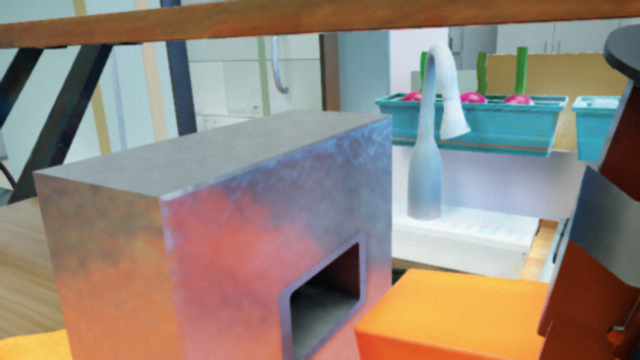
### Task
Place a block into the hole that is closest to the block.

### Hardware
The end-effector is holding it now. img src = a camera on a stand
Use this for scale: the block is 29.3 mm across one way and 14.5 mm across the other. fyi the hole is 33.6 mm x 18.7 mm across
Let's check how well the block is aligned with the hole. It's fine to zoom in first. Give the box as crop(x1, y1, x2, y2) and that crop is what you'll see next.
crop(180, 30, 510, 360)
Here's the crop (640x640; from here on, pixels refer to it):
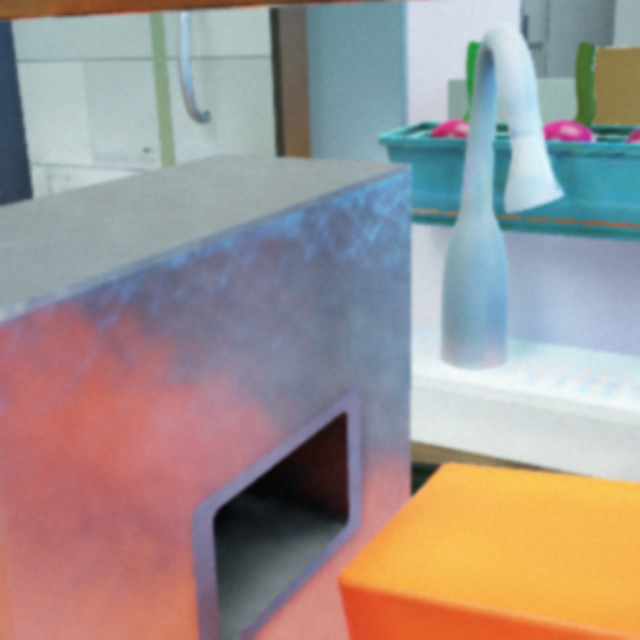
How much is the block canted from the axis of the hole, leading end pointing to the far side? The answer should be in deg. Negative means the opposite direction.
8
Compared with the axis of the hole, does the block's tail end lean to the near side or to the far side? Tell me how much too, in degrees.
near side, 8°
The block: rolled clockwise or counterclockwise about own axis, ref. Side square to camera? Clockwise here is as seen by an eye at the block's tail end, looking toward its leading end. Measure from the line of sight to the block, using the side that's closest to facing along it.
counterclockwise
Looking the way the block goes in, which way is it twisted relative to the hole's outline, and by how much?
Counterclockwise, 3°
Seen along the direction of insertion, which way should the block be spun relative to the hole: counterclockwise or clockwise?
It should be spun clockwise.
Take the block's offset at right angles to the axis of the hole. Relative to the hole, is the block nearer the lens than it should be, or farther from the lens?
Farther
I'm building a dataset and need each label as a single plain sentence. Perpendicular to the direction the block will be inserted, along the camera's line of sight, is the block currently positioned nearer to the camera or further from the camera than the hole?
It is positioned further from the camera.
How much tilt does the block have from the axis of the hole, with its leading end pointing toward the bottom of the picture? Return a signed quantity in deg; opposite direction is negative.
5
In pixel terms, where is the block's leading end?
(402, 563)
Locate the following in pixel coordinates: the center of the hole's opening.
(289, 519)
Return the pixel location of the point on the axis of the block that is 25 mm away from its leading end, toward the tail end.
(604, 600)
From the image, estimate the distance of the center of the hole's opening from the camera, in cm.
12.6 cm
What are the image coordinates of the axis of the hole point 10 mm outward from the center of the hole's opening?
(357, 538)
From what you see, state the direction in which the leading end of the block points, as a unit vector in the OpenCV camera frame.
[-0.80, 0.02, 0.60]
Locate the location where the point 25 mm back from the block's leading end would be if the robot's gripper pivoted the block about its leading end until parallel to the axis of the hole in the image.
(609, 624)
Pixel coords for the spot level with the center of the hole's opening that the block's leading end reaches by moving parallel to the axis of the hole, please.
(294, 531)
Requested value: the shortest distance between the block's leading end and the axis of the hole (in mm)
2.6 mm
